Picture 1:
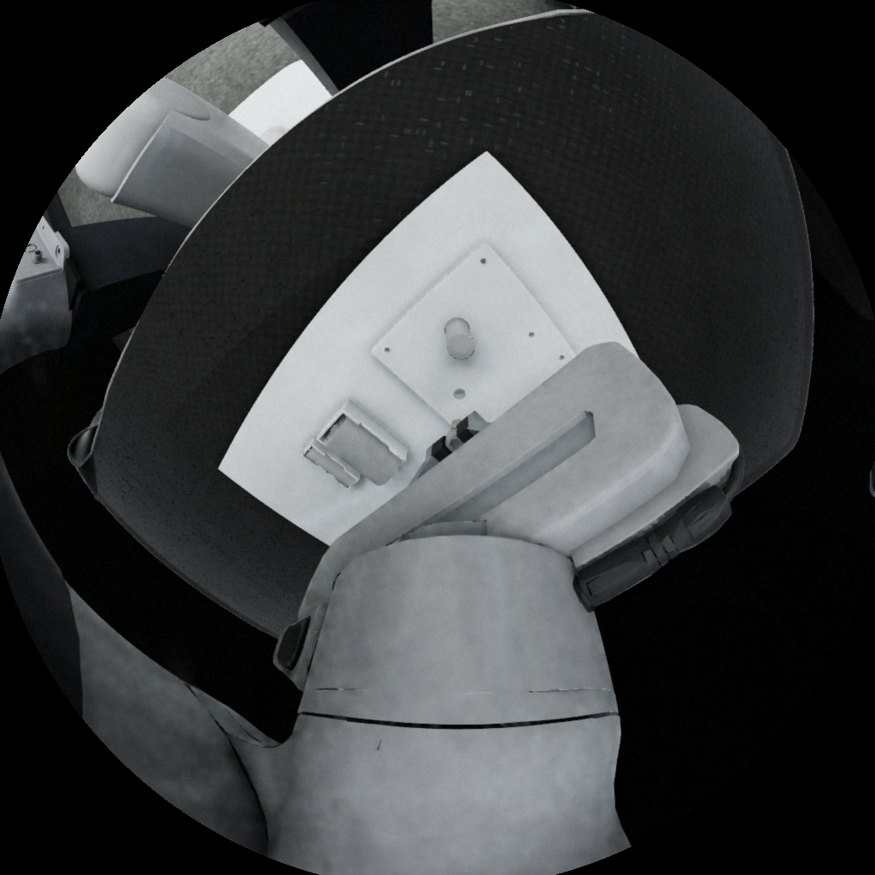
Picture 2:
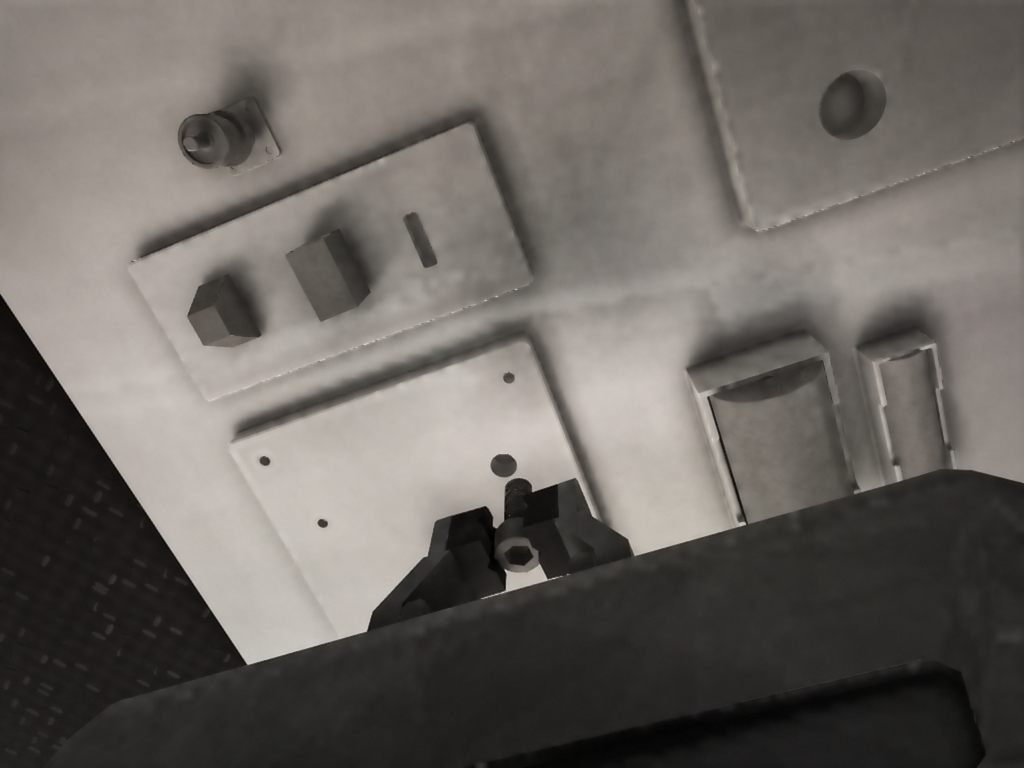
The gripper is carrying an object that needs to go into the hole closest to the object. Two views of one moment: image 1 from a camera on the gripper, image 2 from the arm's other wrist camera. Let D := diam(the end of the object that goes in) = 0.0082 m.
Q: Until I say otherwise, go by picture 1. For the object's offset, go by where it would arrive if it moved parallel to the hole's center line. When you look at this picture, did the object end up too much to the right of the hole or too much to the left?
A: left
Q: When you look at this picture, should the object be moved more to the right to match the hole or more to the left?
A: right
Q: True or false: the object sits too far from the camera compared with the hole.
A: True
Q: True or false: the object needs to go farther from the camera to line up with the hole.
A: False
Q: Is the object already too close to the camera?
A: No
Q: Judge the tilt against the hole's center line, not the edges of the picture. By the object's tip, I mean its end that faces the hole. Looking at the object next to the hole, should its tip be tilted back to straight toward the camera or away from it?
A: Its tip should be tilted back toward the camera.
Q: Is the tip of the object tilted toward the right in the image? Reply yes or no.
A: yes
